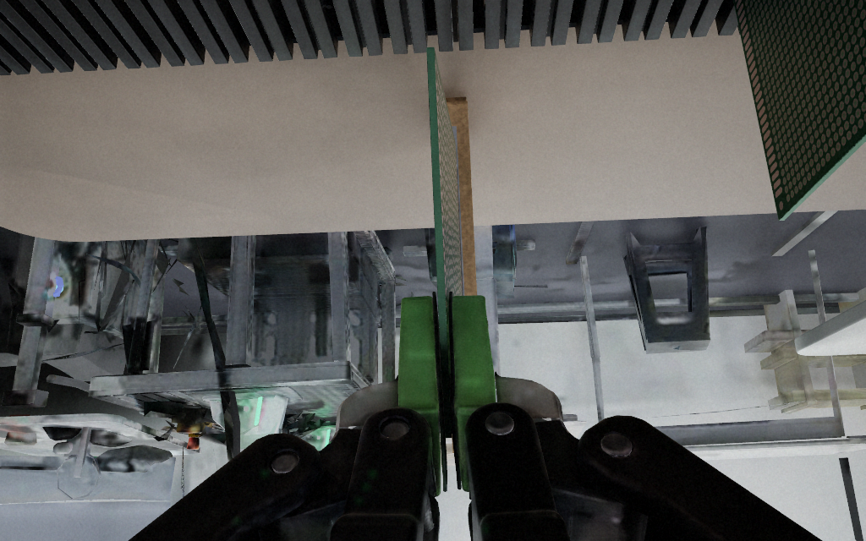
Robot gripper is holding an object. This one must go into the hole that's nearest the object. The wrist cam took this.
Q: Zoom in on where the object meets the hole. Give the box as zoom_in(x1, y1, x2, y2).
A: zoom_in(300, 30, 730, 460)
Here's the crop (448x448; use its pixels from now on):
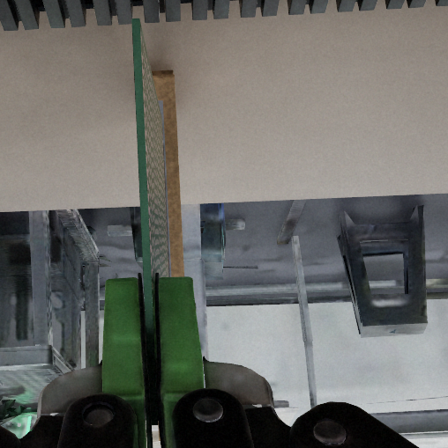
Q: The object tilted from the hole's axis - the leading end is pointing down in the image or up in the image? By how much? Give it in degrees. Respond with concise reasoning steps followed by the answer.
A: Leading end at (164, 228)
50 mm back along its center line: (159, 227)
If it were straight, that would be at (162, 219)
The difference has a component of 7.9 px down in the image
At about 3.43 px/mm, that's 7.9 / 3.43 = 2.3 mm
Its tail end leans asin(2.3 / 50) = 3° that way, so its leading end points up in the image
Answer: Up, 3°
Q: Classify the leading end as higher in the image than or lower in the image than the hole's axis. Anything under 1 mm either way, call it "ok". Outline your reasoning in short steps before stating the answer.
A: Leading end at (164, 228), hole at (162, 240)
Gap along the axis ≈ 5.4 mm
Pushed straight in, it lands at (164, 229)
Its miss has a component of 10.4 px up in the image
Scale that way ≈ 2.73 px/mm
Offset = 10.4 / 2.73 = 3.8 mm
Answer: Higher
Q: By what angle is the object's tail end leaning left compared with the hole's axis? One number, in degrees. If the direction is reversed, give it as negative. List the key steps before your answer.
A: Leading end at (164, 228)
50 mm back along its center line: (159, 227)
If it were straight, that would be at (162, 219)
The difference has a component of 3.2 px left
At about 3.44 px/mm, that's 3.2 / 3.44 = 0.9 mm
Its tail end leans asin(0.9 / 50) = 1° that way, so its leading end points right
Answer: 1
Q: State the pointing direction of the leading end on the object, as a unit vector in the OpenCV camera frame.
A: [0.07, -0.02, 1.00]
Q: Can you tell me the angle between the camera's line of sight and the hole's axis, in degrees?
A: 3°
